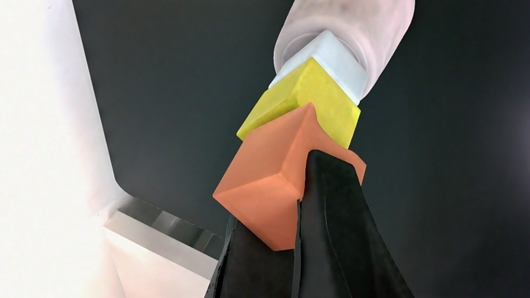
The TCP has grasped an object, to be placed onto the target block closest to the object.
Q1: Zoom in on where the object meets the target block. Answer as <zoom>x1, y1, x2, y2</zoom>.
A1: <zoom>170, 0, 450, 280</zoom>
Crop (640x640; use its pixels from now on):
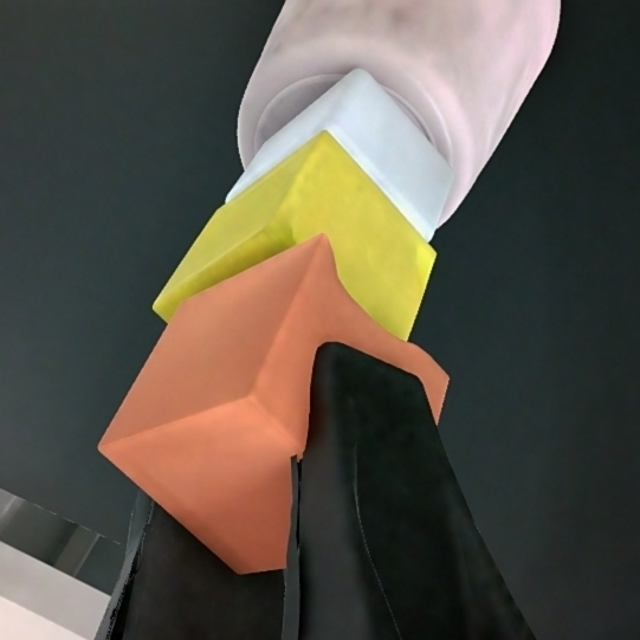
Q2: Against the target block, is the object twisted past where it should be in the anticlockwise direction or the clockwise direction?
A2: clockwise
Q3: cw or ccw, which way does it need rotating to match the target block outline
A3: ccw
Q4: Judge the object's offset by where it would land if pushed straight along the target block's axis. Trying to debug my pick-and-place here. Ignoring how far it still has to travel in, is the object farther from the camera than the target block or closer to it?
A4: Closer
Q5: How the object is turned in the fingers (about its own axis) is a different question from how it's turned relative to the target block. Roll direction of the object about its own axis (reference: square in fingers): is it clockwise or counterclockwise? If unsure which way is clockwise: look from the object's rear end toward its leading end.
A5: clockwise
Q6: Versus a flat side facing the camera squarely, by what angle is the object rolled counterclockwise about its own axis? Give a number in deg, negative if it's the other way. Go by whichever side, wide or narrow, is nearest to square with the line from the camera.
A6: -35
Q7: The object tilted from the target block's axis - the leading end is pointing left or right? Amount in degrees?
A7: 1 degree left
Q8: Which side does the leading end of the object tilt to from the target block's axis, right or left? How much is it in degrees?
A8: 1 degree left
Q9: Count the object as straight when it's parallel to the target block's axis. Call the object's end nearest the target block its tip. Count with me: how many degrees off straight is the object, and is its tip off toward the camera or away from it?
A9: 2 degrees, toward the camera.
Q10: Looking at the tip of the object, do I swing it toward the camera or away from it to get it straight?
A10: Away
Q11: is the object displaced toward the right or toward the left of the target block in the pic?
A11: toward the right
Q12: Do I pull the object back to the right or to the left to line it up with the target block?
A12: left
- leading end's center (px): [311, 336]
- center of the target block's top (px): [268, 337]
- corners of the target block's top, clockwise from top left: [147, 309], [265, 227], [402, 368], [271, 425]
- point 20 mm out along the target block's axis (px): [228, 415]
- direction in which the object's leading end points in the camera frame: [0.36, -0.69, 0.63]
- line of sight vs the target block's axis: 47 degrees
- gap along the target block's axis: 1.8 mm
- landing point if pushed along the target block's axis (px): [314, 329]
